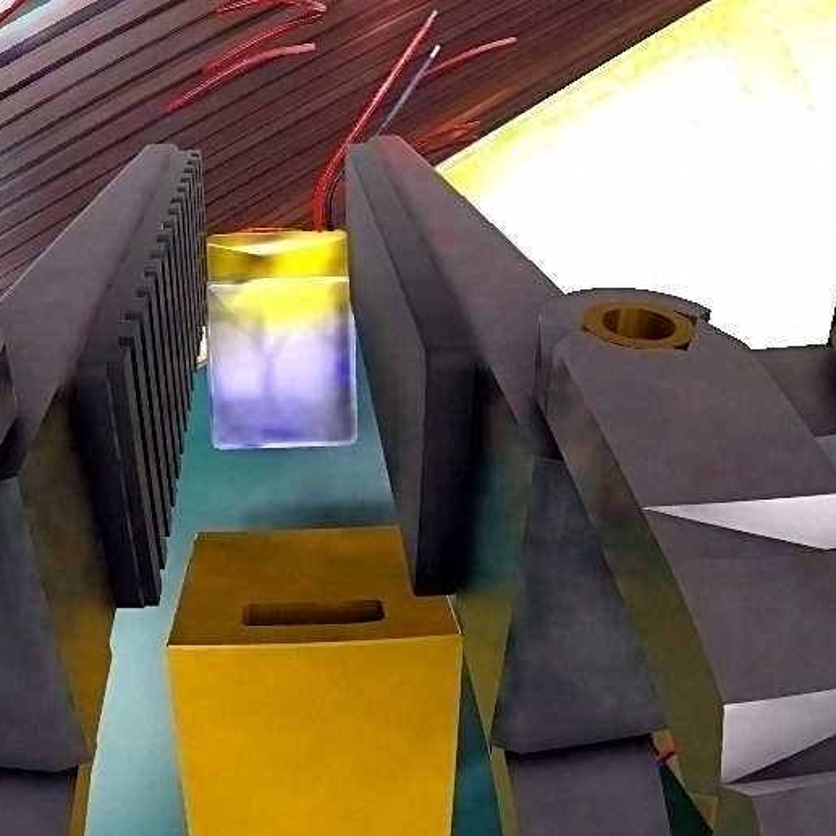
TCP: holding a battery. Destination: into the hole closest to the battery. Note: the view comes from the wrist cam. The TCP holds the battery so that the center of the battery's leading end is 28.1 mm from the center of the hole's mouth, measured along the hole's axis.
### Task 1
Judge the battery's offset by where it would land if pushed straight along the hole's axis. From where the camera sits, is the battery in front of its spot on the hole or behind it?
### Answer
in front
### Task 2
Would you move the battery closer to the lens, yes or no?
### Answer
No
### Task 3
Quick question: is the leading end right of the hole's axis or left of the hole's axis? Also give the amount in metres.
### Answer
Left, 0.0031 m
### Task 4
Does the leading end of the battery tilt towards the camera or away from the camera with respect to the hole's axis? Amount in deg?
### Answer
0°
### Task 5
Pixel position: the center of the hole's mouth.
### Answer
(312, 613)
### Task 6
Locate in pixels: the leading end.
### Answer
(284, 443)
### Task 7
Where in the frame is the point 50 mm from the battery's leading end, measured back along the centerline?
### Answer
(270, 76)
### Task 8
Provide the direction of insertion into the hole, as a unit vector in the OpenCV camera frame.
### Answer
[0.04, 0.99, 0.12]
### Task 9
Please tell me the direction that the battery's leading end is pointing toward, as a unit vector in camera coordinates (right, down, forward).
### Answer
[0.04, 0.99, 0.11]
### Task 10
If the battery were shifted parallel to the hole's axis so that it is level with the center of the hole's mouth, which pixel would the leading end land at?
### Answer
(292, 619)
